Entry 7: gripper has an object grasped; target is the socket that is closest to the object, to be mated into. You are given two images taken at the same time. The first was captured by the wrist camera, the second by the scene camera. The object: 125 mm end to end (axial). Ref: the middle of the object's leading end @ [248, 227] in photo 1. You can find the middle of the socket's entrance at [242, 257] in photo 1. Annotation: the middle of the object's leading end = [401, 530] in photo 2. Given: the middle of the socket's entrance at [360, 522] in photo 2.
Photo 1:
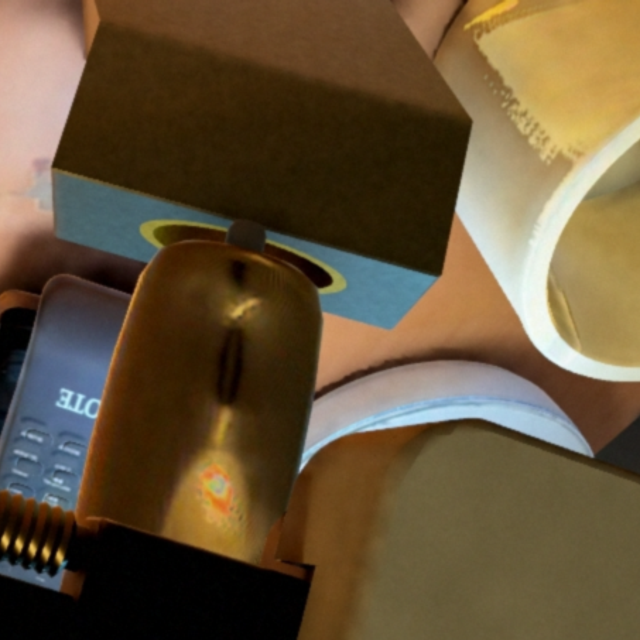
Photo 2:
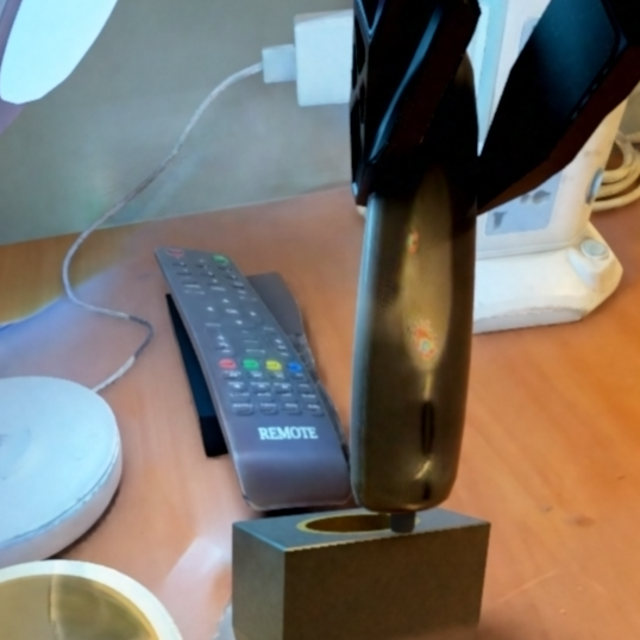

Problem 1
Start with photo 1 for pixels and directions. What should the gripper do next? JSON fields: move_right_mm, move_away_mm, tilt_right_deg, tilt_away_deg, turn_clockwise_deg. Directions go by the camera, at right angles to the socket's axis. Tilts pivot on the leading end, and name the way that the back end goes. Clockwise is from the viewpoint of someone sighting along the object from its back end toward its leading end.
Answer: {"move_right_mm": 0.4, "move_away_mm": 18.9, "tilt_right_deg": -2, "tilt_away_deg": 1, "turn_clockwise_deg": 0}
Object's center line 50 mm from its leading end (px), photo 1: [189, 479]
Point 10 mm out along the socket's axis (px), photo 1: [230, 301]
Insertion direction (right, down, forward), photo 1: [0.27, -0.92, 0.30]
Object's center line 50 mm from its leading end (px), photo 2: [413, 353]
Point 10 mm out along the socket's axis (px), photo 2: [361, 491]
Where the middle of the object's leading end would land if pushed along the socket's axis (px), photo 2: [401, 536]
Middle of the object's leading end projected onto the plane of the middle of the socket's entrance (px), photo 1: [250, 219]
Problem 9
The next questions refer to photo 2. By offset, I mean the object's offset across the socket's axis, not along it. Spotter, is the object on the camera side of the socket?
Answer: Yes
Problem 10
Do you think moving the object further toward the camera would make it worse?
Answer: Yes
